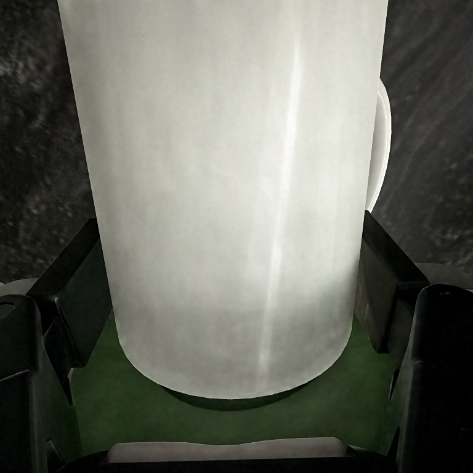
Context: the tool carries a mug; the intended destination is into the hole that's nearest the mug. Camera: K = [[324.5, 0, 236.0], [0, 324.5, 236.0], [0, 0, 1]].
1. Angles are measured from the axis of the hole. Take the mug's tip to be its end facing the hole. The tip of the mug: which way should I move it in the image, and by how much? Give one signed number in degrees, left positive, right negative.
-11°
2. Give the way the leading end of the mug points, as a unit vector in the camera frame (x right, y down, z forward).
[0.03, 0.94, 0.34]
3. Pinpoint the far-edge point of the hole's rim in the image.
(226, 263)
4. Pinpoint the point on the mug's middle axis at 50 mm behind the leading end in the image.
(229, 155)
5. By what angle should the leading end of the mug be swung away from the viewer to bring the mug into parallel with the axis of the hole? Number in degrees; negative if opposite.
+9
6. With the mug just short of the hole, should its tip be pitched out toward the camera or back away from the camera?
Back away from the camera
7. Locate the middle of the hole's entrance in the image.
(240, 316)
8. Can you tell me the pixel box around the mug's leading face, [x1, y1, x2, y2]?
[123, 270, 346, 404]
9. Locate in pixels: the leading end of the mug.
(234, 316)
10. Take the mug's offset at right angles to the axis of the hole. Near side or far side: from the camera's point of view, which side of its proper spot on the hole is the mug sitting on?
Near side
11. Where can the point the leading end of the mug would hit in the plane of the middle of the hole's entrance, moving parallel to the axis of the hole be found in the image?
(241, 341)
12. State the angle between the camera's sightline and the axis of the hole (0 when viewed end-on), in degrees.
46°
